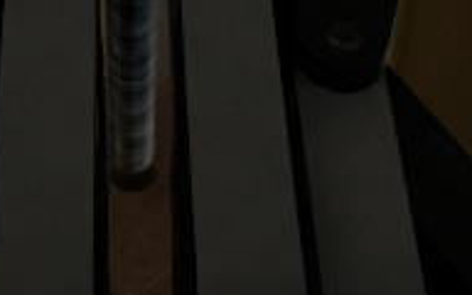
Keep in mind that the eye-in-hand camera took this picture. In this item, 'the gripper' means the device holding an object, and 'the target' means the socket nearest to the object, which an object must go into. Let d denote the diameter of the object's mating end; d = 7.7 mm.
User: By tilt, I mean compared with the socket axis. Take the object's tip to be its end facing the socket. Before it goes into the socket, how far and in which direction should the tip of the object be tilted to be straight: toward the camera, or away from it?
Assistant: 21.3° toward the camera

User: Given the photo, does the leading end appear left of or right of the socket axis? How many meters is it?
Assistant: Left, 0.0003 m

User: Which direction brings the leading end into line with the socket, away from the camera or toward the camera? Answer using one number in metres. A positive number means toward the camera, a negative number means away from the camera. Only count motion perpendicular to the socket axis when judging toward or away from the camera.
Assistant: -0.0076

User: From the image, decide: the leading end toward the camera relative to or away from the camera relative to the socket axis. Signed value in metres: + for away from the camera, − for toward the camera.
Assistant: -0.0076
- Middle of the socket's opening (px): [132, 174]
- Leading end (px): [131, 154]
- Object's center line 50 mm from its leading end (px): [131, 25]
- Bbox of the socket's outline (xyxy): [109, 156, 156, 192]
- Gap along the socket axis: 0.0134 m
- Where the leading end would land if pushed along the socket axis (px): [131, 206]
